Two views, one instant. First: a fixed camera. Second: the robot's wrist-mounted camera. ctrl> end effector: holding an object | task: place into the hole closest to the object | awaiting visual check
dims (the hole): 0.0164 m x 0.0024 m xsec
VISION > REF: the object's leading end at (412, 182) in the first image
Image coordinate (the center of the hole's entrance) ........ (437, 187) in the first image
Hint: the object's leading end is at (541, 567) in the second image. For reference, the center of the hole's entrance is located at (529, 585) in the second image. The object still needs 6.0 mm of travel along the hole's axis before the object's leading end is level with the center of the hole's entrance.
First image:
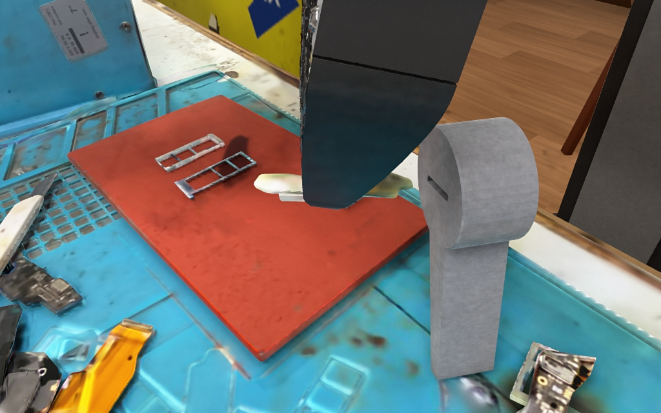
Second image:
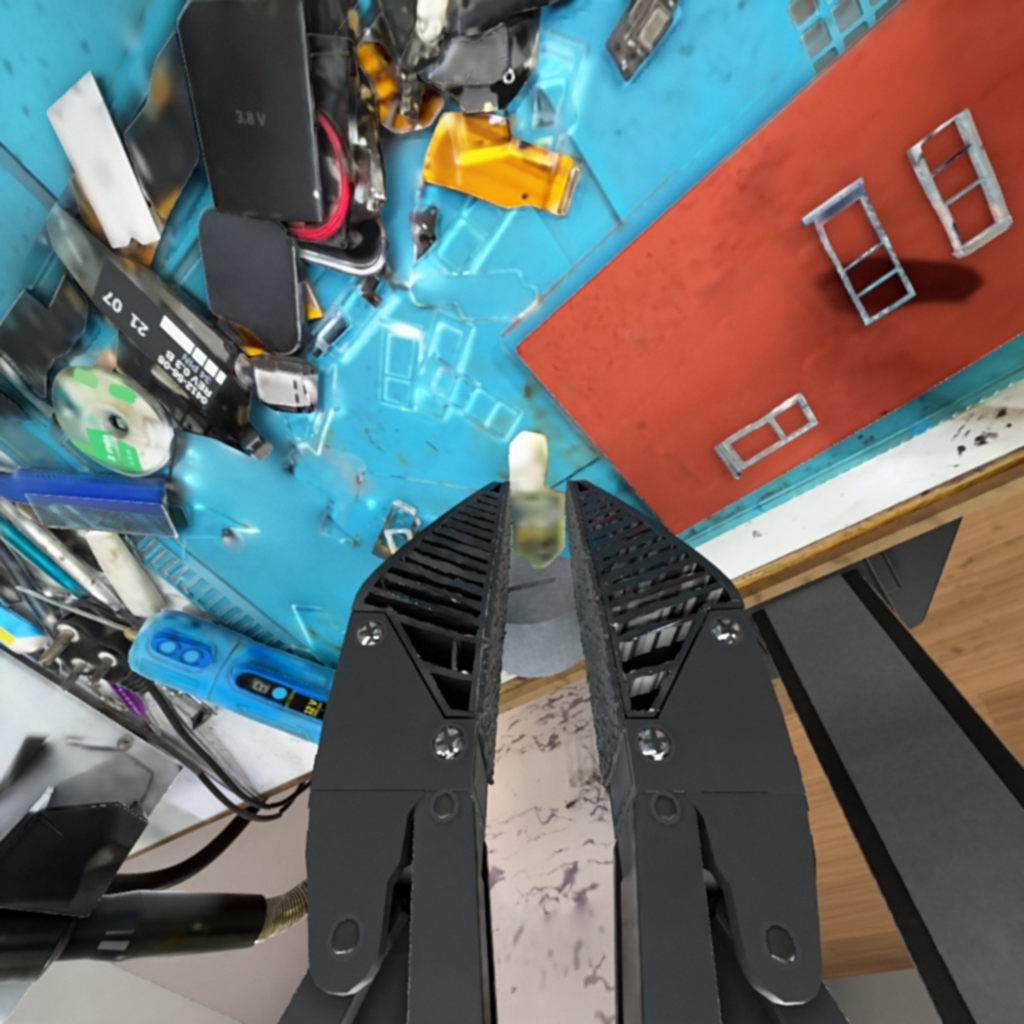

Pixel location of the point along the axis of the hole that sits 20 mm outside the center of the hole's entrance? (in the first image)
(368, 197)

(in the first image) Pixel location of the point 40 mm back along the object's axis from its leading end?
(274, 187)

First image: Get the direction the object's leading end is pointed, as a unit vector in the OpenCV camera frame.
[0.98, -0.04, 0.19]

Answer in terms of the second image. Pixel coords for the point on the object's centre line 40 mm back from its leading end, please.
(523, 450)

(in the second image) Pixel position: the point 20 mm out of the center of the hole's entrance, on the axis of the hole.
(520, 529)

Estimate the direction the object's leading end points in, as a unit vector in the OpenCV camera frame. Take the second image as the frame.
[0.15, 0.80, 0.58]

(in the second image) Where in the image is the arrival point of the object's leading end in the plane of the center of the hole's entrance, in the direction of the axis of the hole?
(544, 583)

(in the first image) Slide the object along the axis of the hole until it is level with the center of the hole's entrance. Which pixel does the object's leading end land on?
(431, 180)

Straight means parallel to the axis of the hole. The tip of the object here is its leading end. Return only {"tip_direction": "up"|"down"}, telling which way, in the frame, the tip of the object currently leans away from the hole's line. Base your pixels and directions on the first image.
{"tip_direction": "down"}

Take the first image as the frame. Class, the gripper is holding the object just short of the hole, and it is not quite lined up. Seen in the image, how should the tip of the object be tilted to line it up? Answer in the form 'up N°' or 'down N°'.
up 5°

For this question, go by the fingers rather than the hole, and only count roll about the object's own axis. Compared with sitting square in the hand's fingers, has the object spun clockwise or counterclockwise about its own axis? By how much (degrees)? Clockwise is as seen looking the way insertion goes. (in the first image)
counterclockwise, 3 degrees

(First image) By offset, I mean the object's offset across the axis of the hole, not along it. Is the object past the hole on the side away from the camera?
Yes

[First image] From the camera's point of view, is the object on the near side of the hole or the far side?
The far side.

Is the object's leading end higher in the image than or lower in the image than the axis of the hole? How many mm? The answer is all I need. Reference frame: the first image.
higher, 2 mm

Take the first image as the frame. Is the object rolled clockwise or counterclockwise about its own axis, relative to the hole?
clockwise

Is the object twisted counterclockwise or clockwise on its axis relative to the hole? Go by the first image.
clockwise

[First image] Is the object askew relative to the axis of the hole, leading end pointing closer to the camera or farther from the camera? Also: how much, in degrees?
farther, 4 degrees

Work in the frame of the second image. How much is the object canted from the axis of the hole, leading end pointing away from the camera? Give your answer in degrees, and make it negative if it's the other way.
7

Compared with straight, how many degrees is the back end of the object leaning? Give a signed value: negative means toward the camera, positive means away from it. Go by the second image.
-7°
